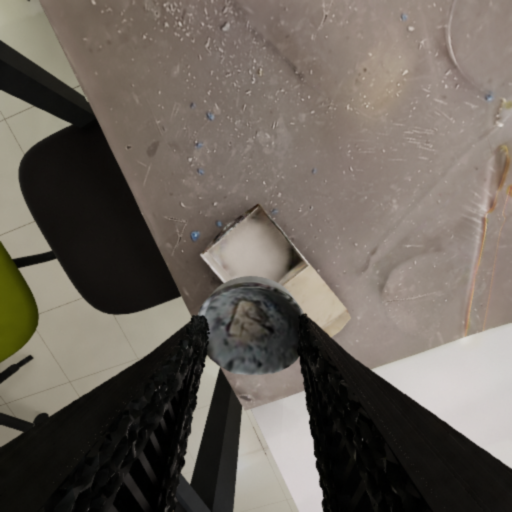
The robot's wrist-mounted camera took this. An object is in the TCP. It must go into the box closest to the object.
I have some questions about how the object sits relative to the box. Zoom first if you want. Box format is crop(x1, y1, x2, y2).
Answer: crop(160, 150, 450, 440)
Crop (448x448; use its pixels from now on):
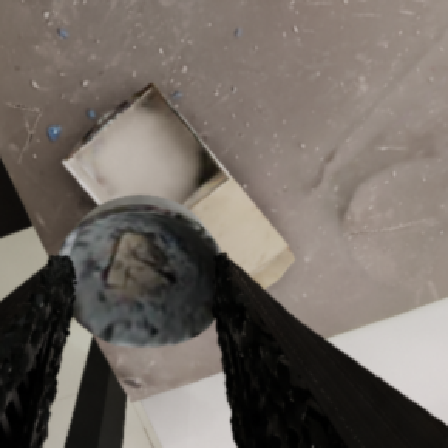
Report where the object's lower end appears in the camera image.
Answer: (141, 259)
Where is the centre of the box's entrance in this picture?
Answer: (147, 171)
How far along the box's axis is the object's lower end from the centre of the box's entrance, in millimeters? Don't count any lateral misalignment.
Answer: Can't tell exactly from nearly end-on: roughly 22 to 37 mm. A side view would settle it.
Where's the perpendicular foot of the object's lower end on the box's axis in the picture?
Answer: (145, 193)
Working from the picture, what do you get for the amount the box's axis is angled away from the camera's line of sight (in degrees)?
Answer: 13°
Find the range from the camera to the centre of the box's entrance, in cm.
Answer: 13.5 cm
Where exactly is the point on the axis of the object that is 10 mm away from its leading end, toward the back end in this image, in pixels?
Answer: (141, 277)
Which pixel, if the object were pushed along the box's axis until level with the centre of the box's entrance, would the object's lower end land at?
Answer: (144, 222)
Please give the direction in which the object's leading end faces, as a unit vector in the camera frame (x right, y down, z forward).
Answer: [0.01, -0.27, 0.96]
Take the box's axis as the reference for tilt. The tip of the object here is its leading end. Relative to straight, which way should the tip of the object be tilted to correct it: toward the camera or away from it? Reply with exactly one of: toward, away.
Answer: away
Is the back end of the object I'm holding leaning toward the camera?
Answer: No.
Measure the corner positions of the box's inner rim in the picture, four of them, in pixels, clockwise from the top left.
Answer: (63, 162), (153, 85), (230, 179), (141, 248)
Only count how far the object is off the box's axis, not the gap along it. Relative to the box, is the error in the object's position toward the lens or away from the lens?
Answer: Away from the lens
